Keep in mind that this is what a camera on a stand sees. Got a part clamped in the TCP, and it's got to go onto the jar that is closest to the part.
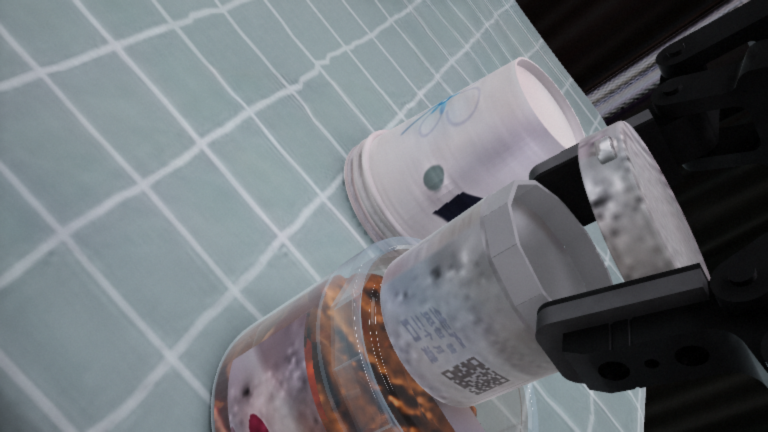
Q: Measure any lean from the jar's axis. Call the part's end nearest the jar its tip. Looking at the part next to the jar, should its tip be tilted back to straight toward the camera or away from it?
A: Its tip should be tilted back away from the camera.
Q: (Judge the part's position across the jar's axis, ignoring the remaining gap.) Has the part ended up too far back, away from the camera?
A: Yes
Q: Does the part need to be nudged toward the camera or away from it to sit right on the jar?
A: Toward it
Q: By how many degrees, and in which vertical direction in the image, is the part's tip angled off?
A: 5.9° up
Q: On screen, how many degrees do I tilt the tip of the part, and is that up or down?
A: 5.9°, down
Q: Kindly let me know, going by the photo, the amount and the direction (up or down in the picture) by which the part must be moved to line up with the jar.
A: Up, 2.6 mm
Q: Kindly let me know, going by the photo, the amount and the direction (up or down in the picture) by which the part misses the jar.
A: Down, 2.6 mm
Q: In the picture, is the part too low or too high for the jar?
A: It's too low in the picture.
